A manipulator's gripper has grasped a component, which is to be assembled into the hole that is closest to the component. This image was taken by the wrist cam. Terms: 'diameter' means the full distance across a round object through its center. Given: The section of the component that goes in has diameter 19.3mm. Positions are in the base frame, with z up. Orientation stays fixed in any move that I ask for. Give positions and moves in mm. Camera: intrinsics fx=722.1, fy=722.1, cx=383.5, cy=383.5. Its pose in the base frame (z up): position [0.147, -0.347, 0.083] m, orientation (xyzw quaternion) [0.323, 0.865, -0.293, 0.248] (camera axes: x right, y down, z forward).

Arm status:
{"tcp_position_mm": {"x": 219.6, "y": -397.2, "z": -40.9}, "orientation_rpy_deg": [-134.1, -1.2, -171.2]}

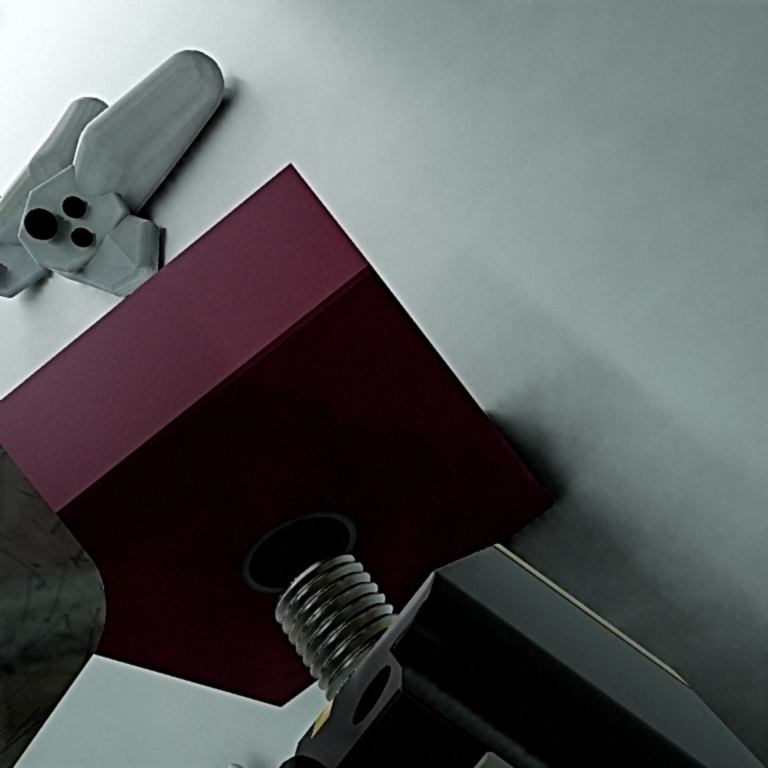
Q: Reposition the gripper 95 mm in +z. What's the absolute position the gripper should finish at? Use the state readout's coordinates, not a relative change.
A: {"x": 219.6, "y": -397.2, "z": 54.1}

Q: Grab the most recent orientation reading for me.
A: [-134.1, -1.2, -171.2]
